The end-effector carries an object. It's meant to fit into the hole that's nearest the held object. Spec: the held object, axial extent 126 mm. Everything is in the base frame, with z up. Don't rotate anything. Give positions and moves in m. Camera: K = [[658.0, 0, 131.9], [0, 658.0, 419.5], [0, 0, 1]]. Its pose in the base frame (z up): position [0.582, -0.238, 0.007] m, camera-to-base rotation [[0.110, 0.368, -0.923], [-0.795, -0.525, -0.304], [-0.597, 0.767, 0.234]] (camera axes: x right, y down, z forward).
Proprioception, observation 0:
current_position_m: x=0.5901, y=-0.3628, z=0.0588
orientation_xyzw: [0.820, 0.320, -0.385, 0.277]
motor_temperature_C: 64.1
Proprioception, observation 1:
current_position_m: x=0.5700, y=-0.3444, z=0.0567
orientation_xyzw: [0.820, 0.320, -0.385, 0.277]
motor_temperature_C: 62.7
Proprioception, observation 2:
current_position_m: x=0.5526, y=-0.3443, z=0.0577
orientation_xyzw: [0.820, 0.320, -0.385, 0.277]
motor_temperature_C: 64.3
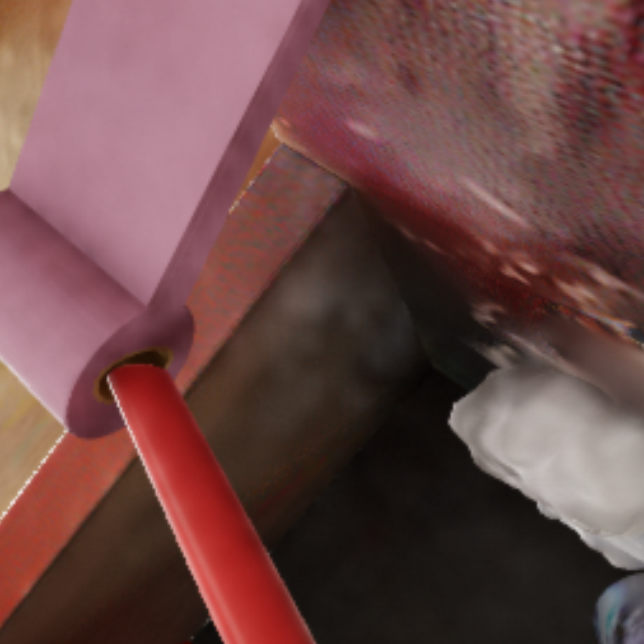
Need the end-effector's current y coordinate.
-0.3443

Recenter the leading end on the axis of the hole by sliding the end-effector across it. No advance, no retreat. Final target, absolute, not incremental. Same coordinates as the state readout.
x=0.5501, y=-0.3467, z=0.0589

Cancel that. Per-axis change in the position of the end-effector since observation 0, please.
x=-0.0375, y=0.0185, z=-0.0011
